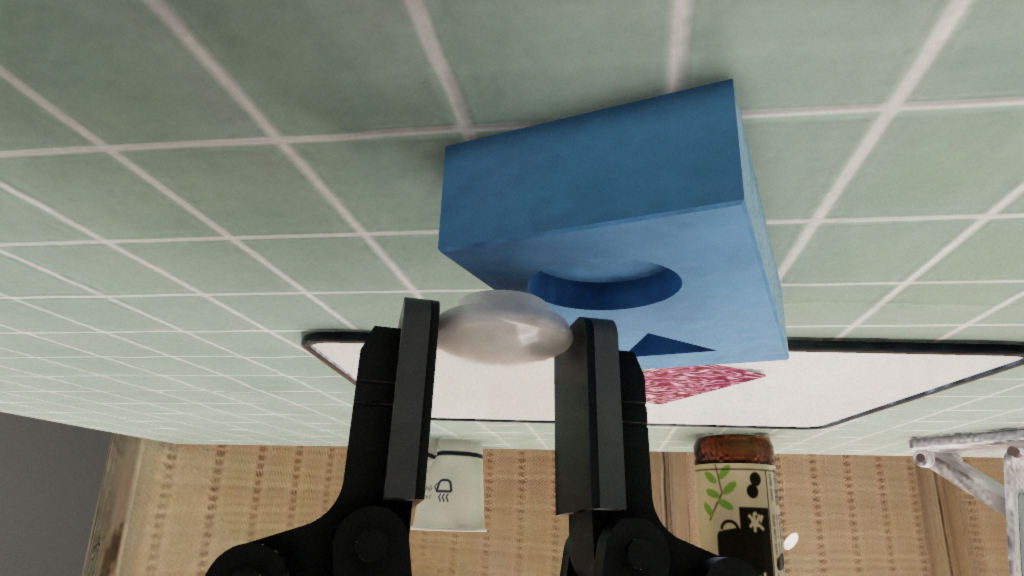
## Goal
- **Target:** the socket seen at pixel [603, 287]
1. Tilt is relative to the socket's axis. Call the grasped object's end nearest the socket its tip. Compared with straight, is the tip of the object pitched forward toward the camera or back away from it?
The tip is pitched back away from the camera.
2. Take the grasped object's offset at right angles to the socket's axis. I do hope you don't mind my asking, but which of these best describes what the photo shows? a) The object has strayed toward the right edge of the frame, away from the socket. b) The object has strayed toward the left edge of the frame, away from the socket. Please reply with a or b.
b
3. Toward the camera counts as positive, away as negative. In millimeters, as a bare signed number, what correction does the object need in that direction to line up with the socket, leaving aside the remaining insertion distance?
-2
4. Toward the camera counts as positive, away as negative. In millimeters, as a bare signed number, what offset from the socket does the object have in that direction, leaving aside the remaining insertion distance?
2
